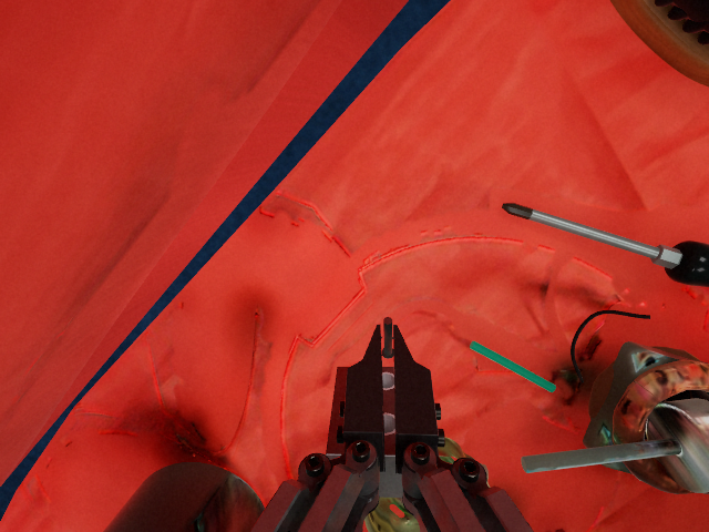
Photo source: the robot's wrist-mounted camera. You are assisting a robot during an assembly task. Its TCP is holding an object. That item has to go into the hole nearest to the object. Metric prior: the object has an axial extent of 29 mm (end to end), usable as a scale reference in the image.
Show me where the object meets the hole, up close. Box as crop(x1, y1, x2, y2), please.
crop(300, 270, 440, 410)
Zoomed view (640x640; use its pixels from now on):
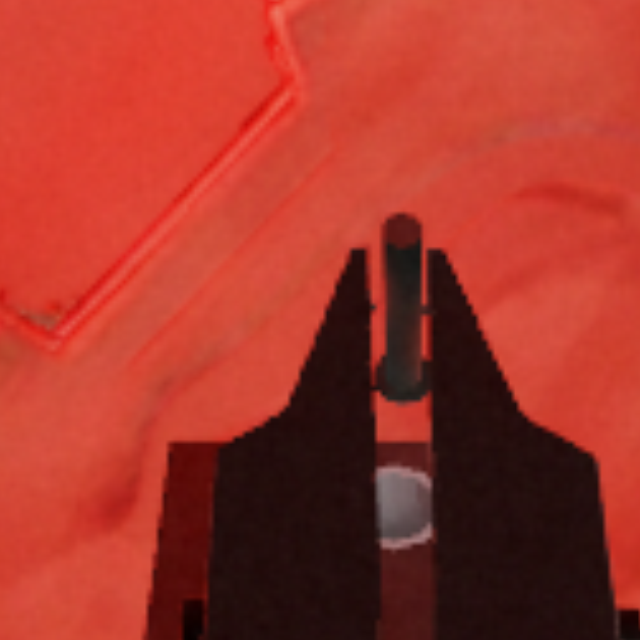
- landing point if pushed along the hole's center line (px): [407, 507]
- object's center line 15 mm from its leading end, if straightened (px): [400, 279]
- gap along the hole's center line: 19 mm
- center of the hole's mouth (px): [392, 506]
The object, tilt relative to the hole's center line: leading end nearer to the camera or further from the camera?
further
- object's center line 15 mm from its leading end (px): [402, 309]
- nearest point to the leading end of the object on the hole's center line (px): [388, 384]
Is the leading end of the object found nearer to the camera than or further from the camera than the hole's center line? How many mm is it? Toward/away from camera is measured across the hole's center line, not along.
0 mm
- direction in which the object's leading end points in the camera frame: [0.07, 0.67, 0.74]
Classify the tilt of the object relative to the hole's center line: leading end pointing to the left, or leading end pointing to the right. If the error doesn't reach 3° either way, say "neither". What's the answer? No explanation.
neither
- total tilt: 15°
